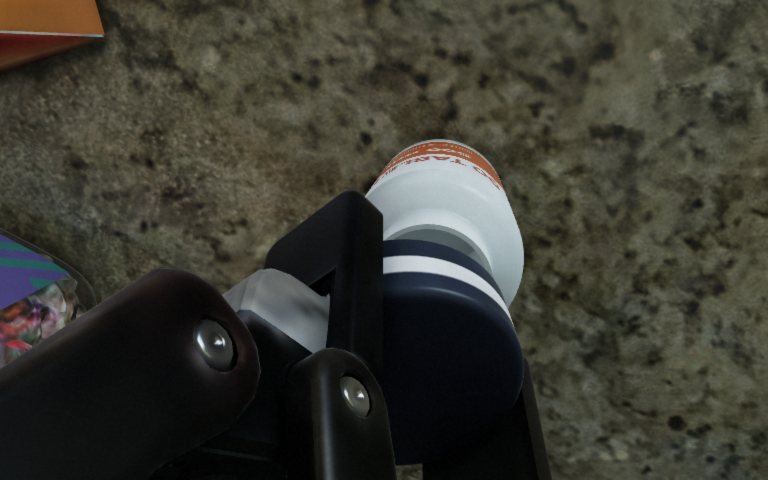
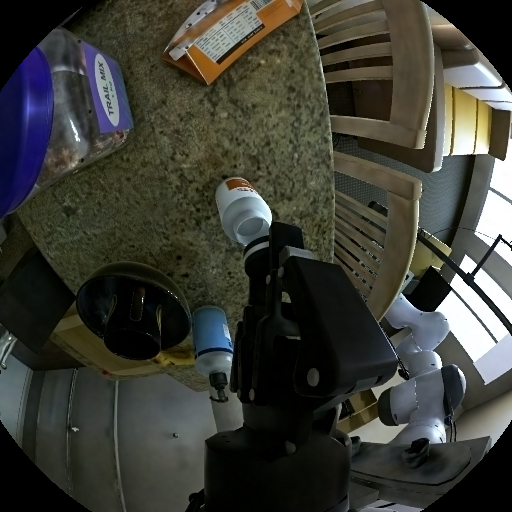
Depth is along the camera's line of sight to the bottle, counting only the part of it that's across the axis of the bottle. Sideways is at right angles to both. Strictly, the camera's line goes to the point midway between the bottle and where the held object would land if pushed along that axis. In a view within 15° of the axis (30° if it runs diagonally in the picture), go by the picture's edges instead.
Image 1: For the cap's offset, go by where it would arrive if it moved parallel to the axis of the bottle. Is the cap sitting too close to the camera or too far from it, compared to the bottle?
Too close
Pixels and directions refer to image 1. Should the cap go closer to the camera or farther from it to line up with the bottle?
Farther
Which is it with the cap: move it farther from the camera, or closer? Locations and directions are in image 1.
Move it farther from the camera, 5.2 mm.
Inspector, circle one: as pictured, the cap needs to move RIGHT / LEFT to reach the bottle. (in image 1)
Right
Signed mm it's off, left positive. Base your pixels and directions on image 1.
4.8 mm
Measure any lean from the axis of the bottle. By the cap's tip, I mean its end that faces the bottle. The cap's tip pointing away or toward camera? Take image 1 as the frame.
toward
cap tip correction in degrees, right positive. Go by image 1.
12
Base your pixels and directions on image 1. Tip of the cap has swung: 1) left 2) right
1
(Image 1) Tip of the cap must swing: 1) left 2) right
2
